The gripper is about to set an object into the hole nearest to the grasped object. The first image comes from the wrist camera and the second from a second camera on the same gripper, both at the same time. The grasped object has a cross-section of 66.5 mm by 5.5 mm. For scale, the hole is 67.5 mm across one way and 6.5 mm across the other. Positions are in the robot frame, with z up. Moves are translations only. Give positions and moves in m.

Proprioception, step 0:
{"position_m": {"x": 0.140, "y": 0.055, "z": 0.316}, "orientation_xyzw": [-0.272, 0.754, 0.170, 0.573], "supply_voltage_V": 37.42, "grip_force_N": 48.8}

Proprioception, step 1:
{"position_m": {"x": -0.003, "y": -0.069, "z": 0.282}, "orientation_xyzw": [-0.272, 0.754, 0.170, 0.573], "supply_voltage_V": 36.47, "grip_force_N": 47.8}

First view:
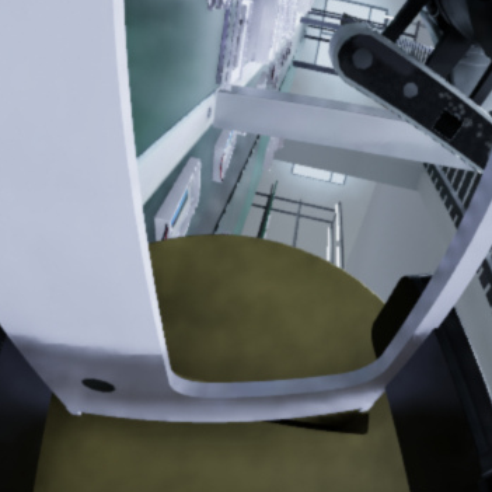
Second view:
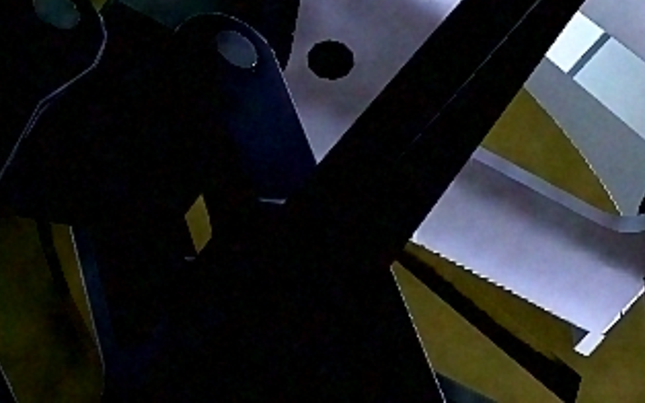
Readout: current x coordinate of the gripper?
-0.003

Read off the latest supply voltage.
36.47 V
